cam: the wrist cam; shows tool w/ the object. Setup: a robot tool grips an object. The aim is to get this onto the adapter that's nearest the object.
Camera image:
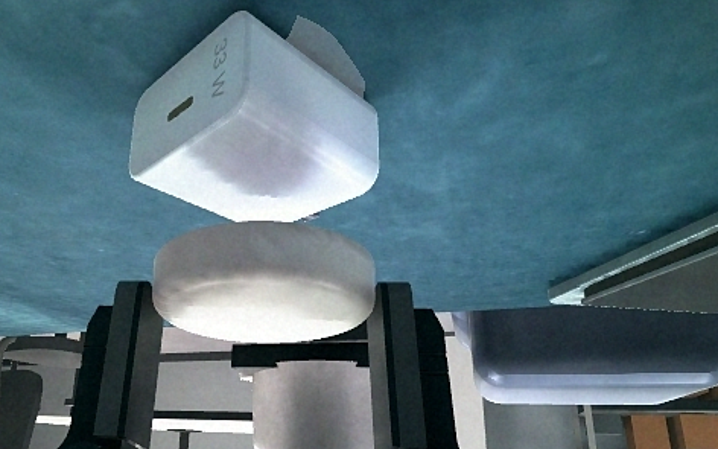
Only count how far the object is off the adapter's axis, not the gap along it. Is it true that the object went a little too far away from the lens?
No
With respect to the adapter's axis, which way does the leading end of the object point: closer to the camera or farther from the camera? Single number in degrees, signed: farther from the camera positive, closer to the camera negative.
+3.5
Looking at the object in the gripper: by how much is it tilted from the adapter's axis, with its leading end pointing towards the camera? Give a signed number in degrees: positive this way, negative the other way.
-3.5
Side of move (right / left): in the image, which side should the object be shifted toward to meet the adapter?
Left
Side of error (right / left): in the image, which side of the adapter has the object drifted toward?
Right
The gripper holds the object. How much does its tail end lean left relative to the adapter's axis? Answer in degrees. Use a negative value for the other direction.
-0.7
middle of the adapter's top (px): (251, 187)
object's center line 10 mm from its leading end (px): (262, 308)
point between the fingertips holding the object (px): (261, 307)
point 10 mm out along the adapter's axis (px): (249, 220)
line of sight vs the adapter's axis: 61.9 degrees
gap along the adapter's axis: 26 mm
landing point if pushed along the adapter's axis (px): (265, 178)
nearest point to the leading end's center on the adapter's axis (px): (247, 276)
